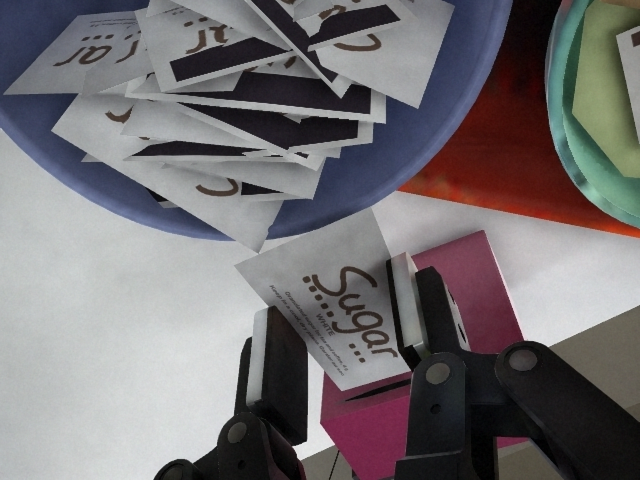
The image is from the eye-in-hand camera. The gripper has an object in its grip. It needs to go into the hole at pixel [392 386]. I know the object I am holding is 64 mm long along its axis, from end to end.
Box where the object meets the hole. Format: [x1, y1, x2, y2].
[220, 120, 580, 480]
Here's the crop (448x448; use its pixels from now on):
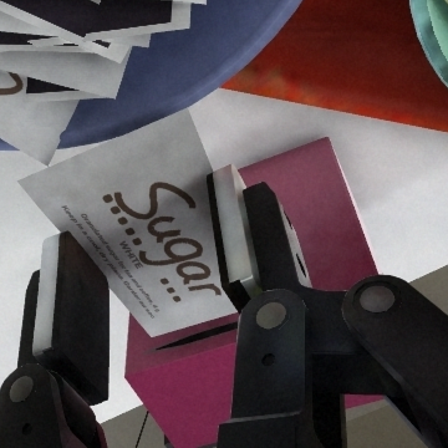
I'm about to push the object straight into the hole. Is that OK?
No. Swing the object's tail end 5° away from the viewer, pivoting on its leading end. Shift the object 6.8 mm away from the viewer. Then guide it straight in.
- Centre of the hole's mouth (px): (214, 331)
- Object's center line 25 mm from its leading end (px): (170, 260)
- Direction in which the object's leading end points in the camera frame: [0.44, 0.73, 0.53]
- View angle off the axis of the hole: 48°
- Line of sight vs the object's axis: 43°
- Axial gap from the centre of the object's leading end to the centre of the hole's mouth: 10.8 mm
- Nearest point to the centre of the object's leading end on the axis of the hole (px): (199, 305)
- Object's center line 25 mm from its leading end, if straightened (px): (168, 254)
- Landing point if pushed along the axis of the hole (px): (223, 346)
